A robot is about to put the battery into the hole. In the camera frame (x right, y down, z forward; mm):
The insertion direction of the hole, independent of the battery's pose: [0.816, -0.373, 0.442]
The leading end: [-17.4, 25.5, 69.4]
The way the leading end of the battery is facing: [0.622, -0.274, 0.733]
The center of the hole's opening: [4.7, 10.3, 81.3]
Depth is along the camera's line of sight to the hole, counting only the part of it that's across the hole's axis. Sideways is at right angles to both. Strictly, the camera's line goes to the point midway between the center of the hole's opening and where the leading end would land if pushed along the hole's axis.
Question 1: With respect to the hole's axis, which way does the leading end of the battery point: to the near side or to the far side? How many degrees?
21° to the far side
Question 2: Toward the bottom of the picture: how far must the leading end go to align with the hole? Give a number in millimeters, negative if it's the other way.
-4
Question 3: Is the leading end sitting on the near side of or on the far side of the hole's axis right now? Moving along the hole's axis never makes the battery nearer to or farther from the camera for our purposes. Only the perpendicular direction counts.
Far side
